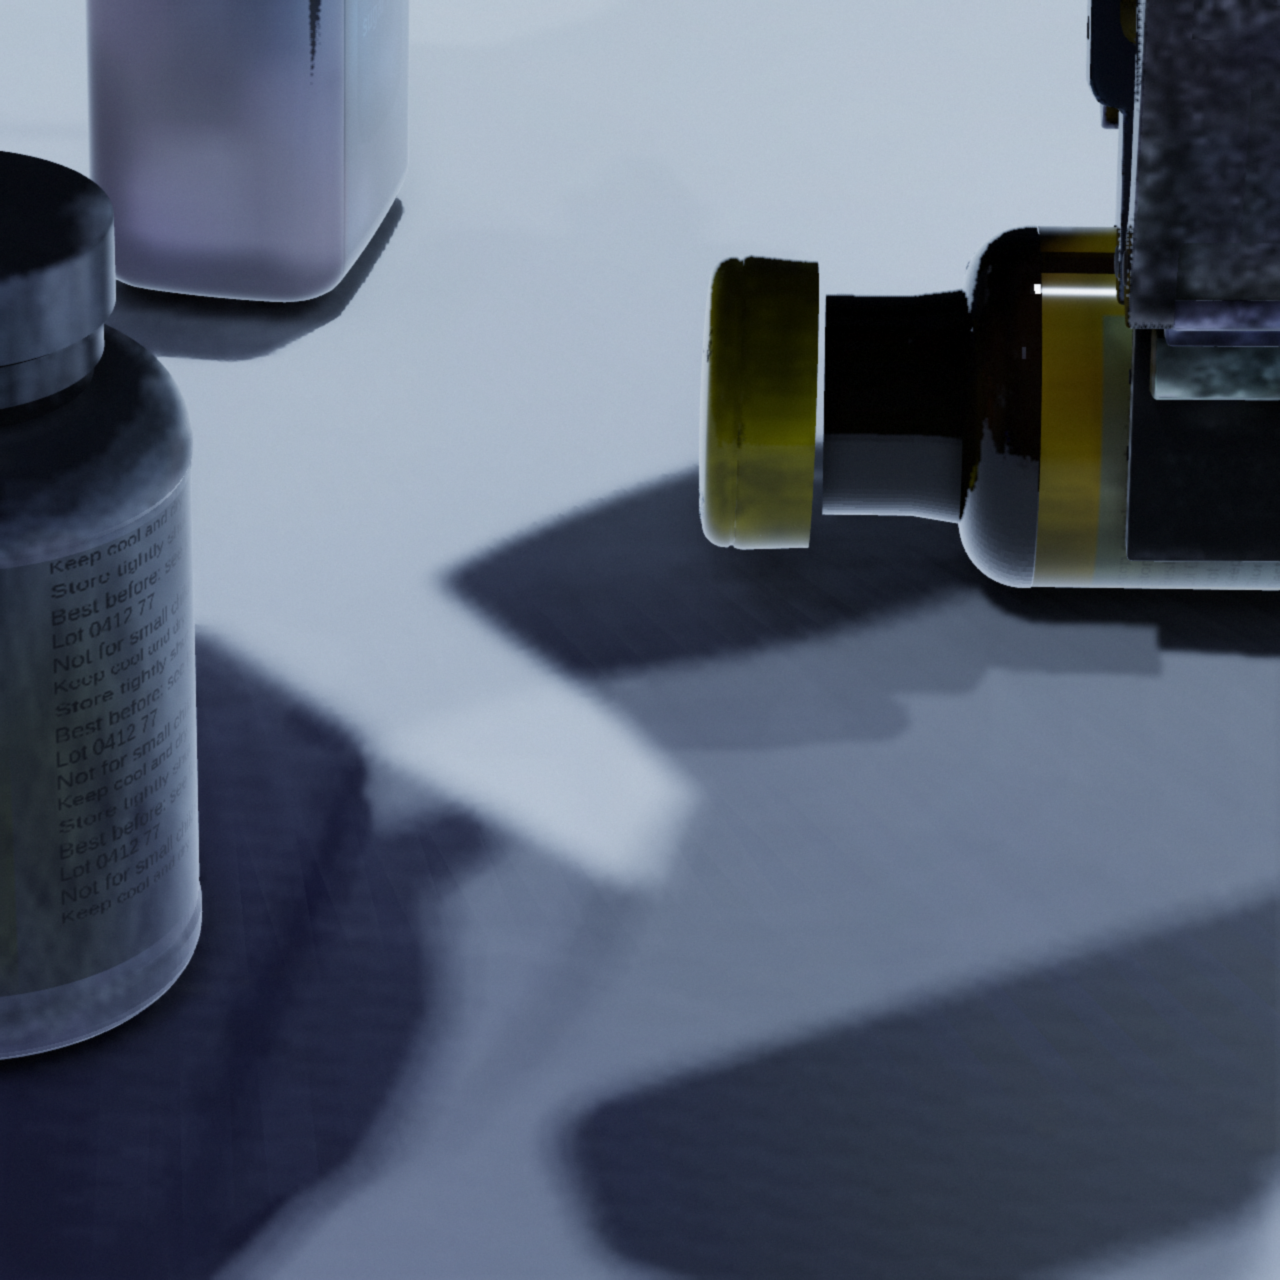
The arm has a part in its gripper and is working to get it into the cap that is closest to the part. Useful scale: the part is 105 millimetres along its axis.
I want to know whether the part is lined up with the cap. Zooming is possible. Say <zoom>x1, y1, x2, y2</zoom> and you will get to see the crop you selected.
<zoom>760, 250, 1210, 700</zoom>
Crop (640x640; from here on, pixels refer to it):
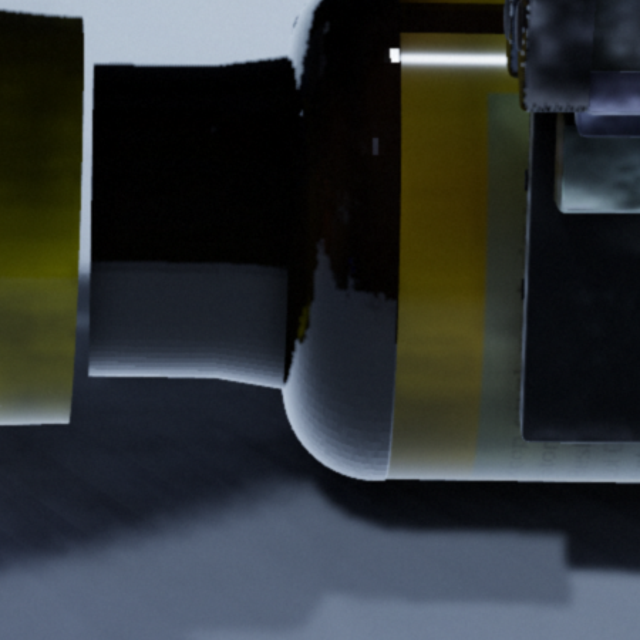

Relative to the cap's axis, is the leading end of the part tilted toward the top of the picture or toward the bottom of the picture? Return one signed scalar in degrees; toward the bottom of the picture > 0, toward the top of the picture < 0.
+1.1

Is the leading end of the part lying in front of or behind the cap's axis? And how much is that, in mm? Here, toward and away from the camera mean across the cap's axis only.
Unclear from this view: somewhere between 12.0 mm in front and 10.0 mm behind. A closer look or another angle would help.

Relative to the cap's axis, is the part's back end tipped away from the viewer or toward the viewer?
Toward

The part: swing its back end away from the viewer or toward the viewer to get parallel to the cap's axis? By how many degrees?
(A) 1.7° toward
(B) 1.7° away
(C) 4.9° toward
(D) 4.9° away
B

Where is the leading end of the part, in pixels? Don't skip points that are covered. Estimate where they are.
[91, 218]

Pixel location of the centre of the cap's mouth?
[74, 219]

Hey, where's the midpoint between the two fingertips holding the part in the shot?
[617, 330]

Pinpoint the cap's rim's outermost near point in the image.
[80, 219]

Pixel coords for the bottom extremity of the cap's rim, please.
[68, 410]

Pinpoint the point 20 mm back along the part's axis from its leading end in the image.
[296, 221]

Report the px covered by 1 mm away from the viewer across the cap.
0.3

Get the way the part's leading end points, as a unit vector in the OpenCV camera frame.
[-1.00, -0.02, 0.04]

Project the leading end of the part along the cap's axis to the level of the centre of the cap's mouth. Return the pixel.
[74, 218]
